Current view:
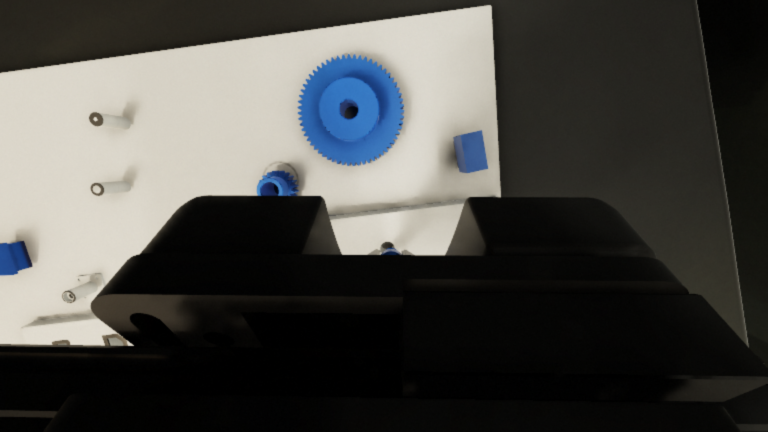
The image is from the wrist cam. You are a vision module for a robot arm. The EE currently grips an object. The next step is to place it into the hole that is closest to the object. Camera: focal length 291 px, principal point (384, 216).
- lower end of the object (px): (391, 254)
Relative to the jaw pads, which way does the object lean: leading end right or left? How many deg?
Hard to tell from this view: probably between 7° left and 52° right. A closer look or another angle would help.
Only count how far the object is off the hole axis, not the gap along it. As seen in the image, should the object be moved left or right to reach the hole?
Left
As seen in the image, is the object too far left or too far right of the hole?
Too far right
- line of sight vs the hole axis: 17°
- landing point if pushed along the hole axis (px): (390, 249)
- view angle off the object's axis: 10°
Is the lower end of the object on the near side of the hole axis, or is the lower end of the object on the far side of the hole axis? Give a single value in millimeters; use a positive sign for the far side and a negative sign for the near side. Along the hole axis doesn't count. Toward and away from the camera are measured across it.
0.8
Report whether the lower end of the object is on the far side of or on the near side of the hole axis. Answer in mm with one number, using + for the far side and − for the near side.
0.8
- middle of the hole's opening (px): (387, 248)
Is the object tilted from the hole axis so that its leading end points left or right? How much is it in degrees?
Hard to tell from this view: somewhere between 51° left and 7° right. A closer look or another angle would help.
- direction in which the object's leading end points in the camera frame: [0.03, -0.05, 1.00]
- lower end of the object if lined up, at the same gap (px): (387, 253)
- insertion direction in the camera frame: [0.00, -0.19, 0.98]
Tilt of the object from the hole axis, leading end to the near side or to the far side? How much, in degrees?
Can't tell exactly from this view: somewhere between 15° to the near side and 43° to the far side. I'd look again from closer, or from another side.
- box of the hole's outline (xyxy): [380, 241, 394, 255]
